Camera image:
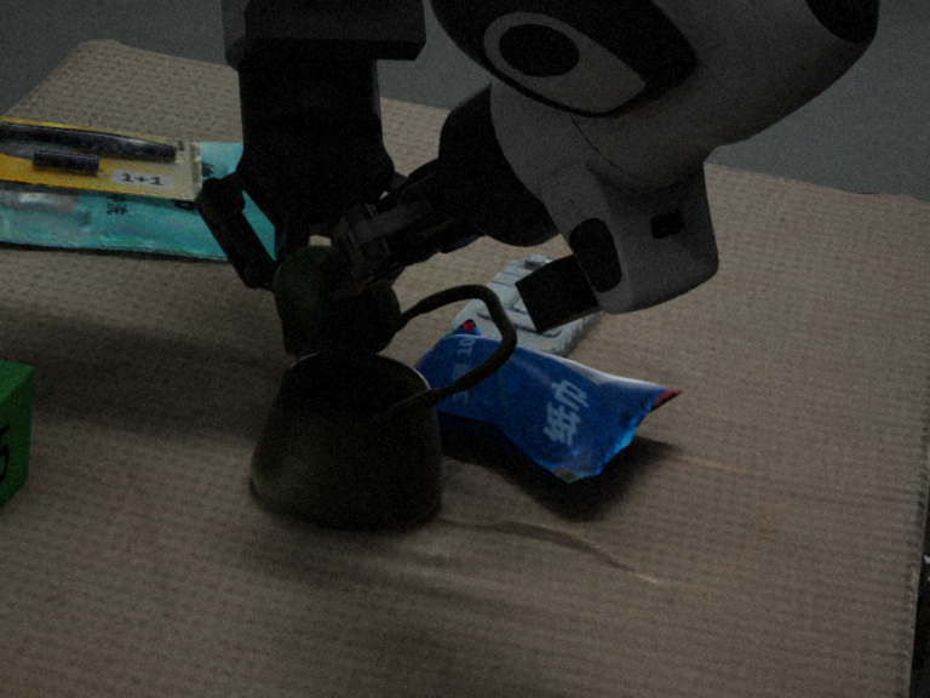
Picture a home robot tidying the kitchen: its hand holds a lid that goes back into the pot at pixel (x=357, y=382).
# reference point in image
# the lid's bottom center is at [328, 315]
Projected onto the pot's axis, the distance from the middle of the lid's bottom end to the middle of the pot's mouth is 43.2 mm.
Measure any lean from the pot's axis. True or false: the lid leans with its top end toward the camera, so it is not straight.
True
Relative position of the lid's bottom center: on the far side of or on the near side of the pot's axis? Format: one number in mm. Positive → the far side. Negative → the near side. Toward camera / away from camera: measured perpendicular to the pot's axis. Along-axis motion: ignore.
-14.7
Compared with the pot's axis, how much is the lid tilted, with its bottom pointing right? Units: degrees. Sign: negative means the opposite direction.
-19
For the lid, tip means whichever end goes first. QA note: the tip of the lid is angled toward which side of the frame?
Left
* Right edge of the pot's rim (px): [426, 390]
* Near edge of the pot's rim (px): [354, 415]
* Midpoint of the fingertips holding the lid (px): [349, 270]
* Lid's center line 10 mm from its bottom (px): [336, 302]
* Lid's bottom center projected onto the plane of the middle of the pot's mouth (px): [319, 392]
